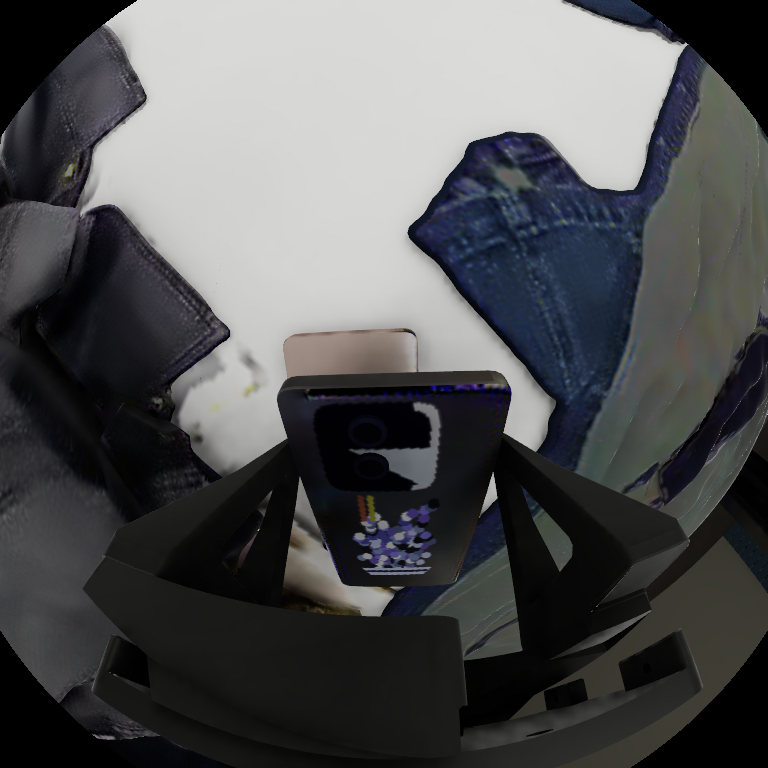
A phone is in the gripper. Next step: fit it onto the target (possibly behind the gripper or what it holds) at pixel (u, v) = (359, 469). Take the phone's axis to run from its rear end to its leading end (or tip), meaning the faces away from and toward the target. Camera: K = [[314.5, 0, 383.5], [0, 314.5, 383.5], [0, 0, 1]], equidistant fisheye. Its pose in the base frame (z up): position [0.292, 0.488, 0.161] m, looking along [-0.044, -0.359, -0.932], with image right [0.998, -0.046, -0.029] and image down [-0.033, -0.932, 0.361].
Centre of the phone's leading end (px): [397, 514]
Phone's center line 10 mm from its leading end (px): [397, 531]
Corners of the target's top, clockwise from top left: [280, 338], [418, 330], [416, 553], [323, 552]
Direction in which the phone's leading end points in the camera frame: [0.02, -0.54, 0.84]

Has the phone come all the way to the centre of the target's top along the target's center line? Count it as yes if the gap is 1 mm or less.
No
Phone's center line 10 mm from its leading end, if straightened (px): [397, 529]
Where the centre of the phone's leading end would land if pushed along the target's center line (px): [397, 468]

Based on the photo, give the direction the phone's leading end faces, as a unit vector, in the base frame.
[0.00, 0.20, -0.98]

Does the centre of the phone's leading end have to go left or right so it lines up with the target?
Left

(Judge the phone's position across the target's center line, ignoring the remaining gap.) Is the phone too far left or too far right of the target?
right

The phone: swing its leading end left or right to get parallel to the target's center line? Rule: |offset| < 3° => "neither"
neither

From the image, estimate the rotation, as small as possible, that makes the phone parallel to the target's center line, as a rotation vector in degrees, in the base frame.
[-12, 0, 0]

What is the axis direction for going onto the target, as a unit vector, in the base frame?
[0.00, 0.00, -1.00]

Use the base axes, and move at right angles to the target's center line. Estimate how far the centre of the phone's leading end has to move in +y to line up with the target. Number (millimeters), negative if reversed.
-0.2

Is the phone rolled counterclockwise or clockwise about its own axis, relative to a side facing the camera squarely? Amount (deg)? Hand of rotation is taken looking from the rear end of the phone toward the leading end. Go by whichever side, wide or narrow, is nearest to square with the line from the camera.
0°

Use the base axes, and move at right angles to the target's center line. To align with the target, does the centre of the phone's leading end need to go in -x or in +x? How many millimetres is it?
-x, 22.3 mm

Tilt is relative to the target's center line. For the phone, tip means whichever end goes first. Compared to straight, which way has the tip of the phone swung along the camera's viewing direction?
Toward the camera

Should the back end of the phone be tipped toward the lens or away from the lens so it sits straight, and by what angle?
Toward the lens, 12°

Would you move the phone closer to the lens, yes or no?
No

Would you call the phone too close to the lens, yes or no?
Yes

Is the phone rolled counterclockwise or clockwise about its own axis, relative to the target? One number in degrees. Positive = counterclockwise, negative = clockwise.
0
